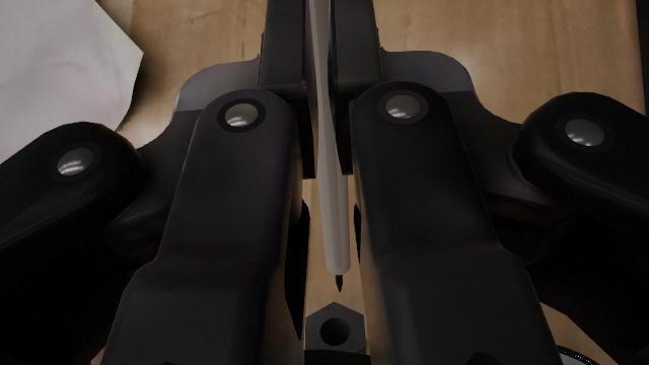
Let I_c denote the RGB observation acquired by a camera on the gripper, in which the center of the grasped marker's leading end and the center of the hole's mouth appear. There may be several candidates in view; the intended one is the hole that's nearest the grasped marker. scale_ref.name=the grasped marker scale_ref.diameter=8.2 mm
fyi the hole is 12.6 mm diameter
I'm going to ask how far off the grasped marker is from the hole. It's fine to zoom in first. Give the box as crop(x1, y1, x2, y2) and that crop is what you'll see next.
crop(250, 215, 400, 365)
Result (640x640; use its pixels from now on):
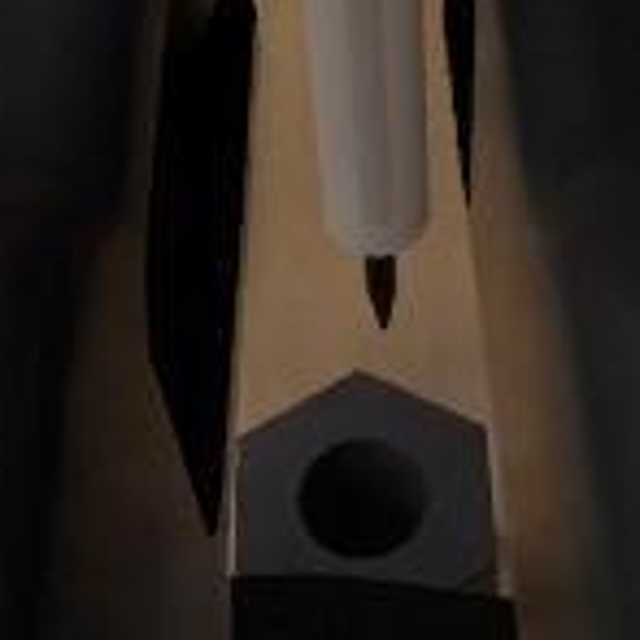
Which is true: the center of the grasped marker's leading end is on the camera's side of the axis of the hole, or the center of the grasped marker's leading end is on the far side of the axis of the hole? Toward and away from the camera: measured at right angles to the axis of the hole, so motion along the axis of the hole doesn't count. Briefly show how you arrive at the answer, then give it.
Leading end at x=384, y=326, hole at x=362, y=497
Gap along the axis ≈ 32.7 mm
Pushed straight in, it lands at x=403, y=513
Its miss has a component of 20.9 px towards the camera
Scale that way ≈ 9.72 px/mm
Offset = 20.9 / 9.72 = 2.2 mm
Answer: camera's side
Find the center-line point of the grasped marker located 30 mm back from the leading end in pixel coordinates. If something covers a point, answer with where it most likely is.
x=369, y=98
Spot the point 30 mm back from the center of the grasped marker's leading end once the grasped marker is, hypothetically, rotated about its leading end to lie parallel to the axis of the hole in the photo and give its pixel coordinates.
x=361, y=99
